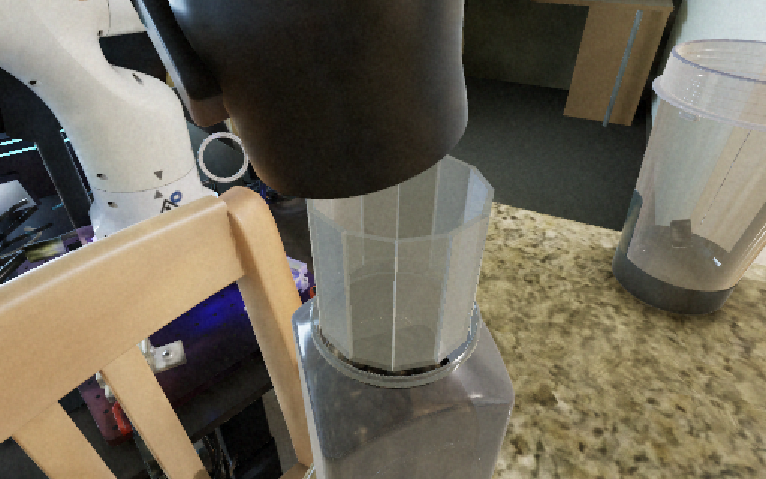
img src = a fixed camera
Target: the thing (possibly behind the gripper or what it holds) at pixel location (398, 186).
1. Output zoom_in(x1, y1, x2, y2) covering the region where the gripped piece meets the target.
zoom_in(80, 0, 540, 460)
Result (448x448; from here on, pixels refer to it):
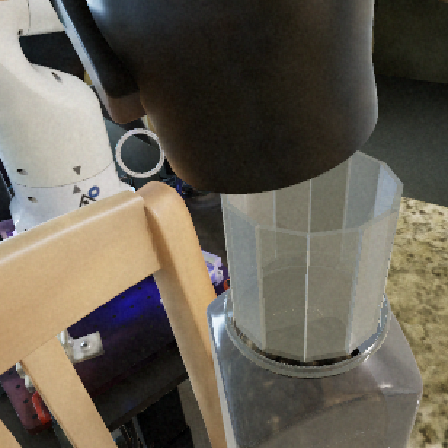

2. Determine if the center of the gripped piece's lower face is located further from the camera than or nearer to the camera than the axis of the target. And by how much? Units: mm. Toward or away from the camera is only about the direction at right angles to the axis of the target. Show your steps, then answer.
Lower end at (270, 124), target at (310, 182)
Gap along the axis ≈ 10.6 mm
Pushed straight on, it lands at (271, 168)
Its miss has a component of 13.7 px further from the camera
Scale that way ≈ 2.15 px/mm
Offset = 13.7 / 2.15 = 6.4 mm
Final answer: further, 6.4 mm

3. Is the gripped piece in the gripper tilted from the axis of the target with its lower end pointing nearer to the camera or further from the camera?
further

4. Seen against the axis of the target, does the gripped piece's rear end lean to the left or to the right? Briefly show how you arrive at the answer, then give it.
Lower end at (270, 124)
20 mm back along its center line: (245, 31)
If it were straight, that would be at (267, 25)
The difference has a component of 21.8 px to the left
At about 5.29 px/mm, that's 21.8 / 5.29 = 4.1 mm
Its rear end leans asin(4.1 / 20) = 12° that way, so its lower end points to the right
Final answer: left
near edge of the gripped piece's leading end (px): (269, 191)
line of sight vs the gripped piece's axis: 61°
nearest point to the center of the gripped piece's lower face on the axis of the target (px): (312, 137)
